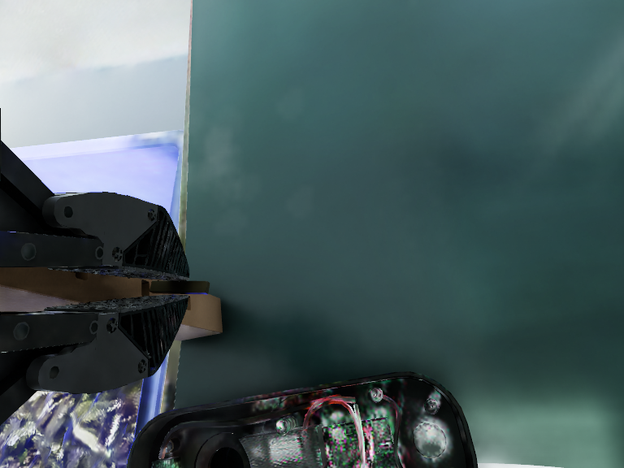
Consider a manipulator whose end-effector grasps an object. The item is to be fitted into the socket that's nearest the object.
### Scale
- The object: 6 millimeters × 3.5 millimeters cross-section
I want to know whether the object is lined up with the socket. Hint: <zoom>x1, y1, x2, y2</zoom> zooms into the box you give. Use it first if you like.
<zoom>110, 240, 210, 340</zoom>
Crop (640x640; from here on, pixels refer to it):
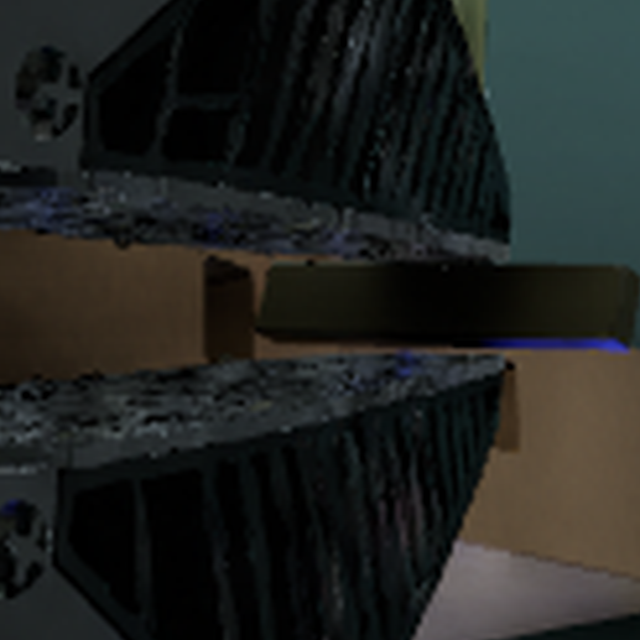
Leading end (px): [270, 302]
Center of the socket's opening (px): [229, 316]
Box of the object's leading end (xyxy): [249, 259, 291, 346]
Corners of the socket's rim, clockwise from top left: [204, 252], [253, 269], [253, 379], [204, 365]
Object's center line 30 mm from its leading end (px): [629, 307]
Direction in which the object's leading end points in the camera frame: [-0.98, 0.01, 0.19]
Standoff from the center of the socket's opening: 5.6 mm
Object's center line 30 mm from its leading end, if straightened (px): [628, 227]
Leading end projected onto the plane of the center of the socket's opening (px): [206, 316]
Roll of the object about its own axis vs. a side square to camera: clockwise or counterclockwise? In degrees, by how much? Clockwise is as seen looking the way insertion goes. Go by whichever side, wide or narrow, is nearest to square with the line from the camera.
Can't tell exactly from this view: probably between 35° clockwise and 6° clockwise. A closer look or another angle would help.
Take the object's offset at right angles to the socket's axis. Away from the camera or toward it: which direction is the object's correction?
Away from the camera.
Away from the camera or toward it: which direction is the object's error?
Toward the camera.
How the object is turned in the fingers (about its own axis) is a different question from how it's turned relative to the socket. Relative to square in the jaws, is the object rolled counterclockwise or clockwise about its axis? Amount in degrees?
Can't tell exactly from this view: probably between 37° clockwise and 9° clockwise. A closer look or another angle would help.
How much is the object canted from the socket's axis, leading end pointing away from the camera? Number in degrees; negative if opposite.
2
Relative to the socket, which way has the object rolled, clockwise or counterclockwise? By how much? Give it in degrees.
Can't tell exactly from this view: somewhere between 27° clockwise and 2° counterclockwise. A closer look or another angle would help.
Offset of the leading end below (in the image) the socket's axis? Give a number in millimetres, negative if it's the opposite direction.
-0.4
